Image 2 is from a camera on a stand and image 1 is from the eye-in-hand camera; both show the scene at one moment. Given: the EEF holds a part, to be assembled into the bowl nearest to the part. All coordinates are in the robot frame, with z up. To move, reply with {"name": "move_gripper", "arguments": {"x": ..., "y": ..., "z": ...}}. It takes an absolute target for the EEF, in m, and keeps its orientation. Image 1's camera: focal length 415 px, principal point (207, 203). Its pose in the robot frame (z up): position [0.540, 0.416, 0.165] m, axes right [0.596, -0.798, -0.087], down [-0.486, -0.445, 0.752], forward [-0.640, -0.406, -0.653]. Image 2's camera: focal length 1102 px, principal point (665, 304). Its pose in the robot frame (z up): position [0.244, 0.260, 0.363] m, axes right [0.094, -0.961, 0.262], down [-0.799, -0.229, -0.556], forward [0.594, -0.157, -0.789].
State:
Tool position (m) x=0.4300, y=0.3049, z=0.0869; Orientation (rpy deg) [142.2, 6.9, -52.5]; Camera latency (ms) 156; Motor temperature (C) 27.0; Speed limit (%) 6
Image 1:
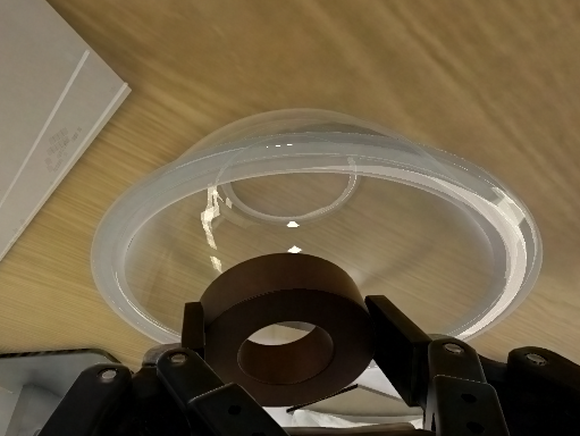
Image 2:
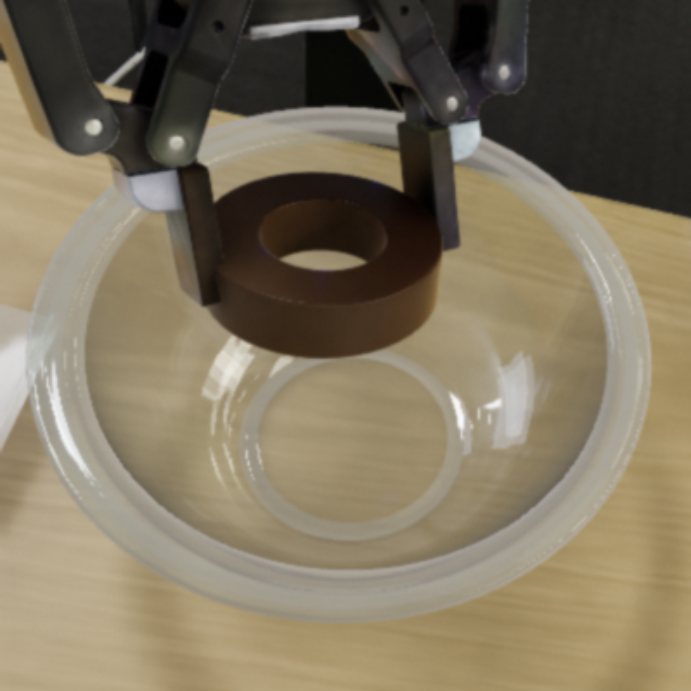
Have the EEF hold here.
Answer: {"name": "move_gripper", "arguments": {"x": 0.4300, "y": 0.3049, "z": 0.0869}}
